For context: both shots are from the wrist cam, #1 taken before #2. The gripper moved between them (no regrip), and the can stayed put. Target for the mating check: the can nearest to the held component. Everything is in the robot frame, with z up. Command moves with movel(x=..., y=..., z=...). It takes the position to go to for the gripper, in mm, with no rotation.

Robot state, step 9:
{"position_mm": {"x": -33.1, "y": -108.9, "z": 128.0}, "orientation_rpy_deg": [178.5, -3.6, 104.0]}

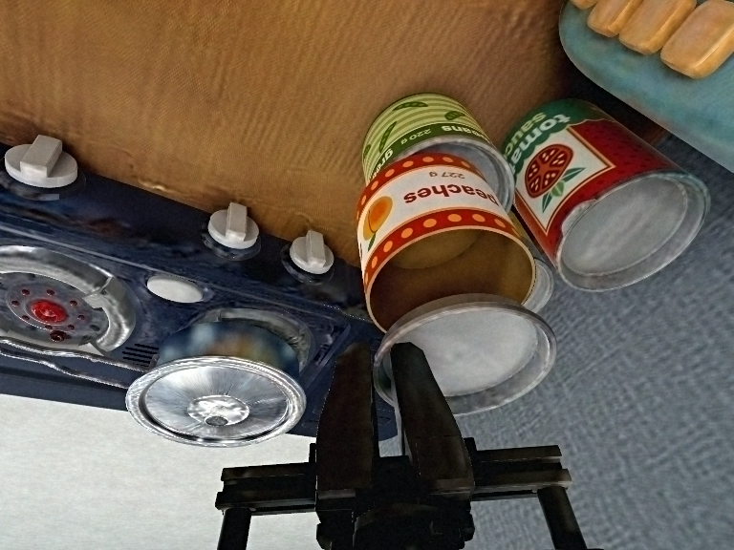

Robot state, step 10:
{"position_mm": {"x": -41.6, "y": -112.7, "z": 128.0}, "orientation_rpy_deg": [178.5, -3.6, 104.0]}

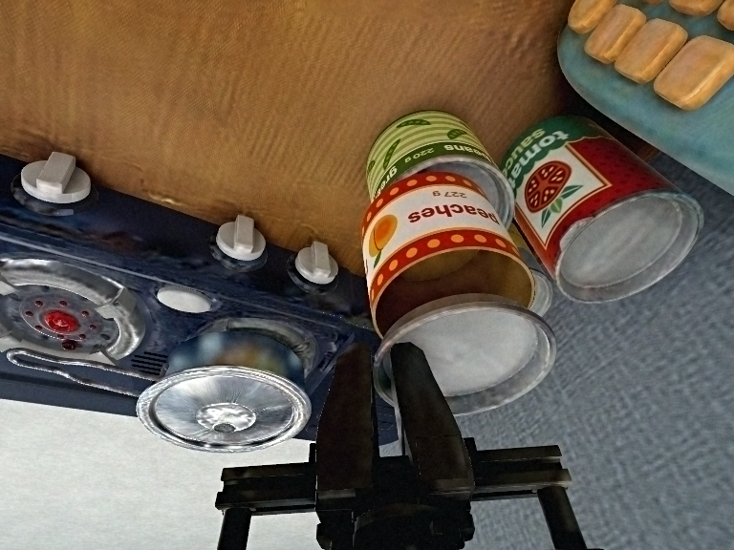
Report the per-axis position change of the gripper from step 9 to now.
{"x": -8.5, "y": -3.8, "z": 0.0}
